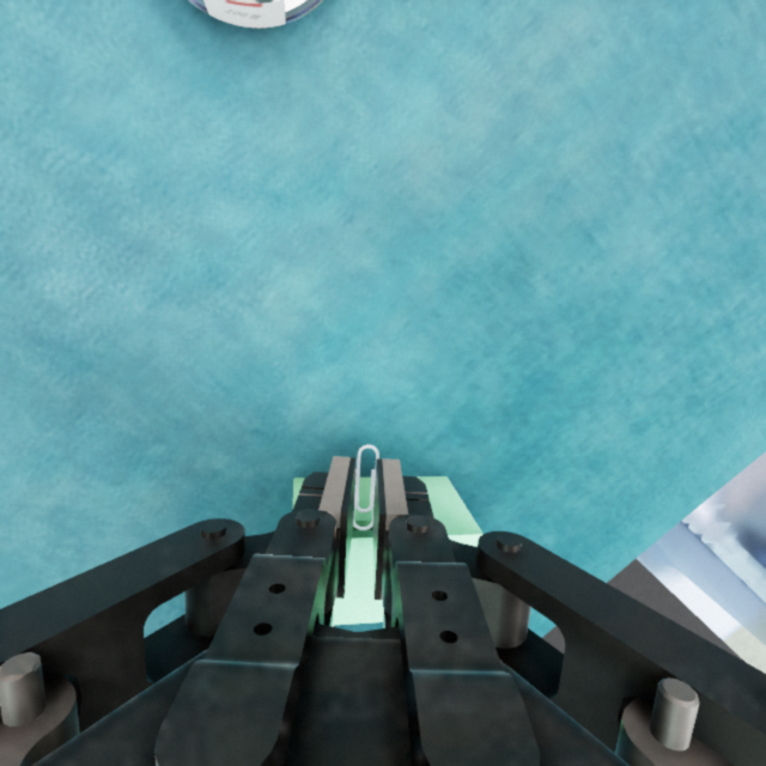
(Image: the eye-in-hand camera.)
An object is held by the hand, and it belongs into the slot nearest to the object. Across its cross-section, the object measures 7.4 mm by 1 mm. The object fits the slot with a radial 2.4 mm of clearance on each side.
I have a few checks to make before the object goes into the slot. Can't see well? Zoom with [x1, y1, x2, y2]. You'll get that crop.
[290, 430, 430, 570]
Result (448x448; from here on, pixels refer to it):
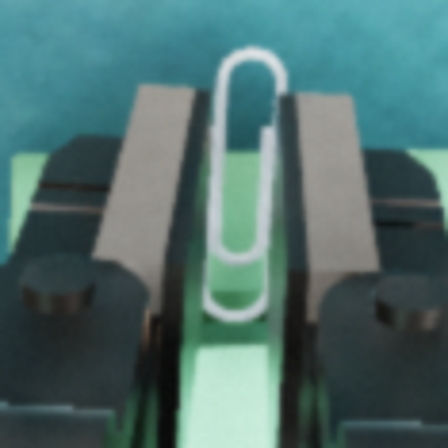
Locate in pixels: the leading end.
[234, 321]
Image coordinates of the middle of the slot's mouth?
[238, 306]
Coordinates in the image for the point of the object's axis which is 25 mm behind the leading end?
[246, 78]
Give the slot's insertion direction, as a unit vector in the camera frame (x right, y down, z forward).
[-0.07, 0.96, 0.26]
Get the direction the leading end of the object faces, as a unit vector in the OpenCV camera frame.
[-0.06, 0.96, 0.27]
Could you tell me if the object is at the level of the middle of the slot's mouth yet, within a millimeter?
yes
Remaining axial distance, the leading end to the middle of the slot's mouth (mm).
0.6 mm
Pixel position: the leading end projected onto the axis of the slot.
[238, 300]
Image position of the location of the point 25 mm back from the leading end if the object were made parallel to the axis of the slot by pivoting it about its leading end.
[249, 77]
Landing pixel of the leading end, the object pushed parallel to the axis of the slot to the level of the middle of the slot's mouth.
[233, 326]
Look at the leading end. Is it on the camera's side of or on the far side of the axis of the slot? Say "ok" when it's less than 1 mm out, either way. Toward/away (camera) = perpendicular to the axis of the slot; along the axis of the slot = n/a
camera's side
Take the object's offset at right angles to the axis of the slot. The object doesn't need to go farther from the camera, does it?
Yes, it does.
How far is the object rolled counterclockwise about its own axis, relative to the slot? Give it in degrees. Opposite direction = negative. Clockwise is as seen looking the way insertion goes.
-8
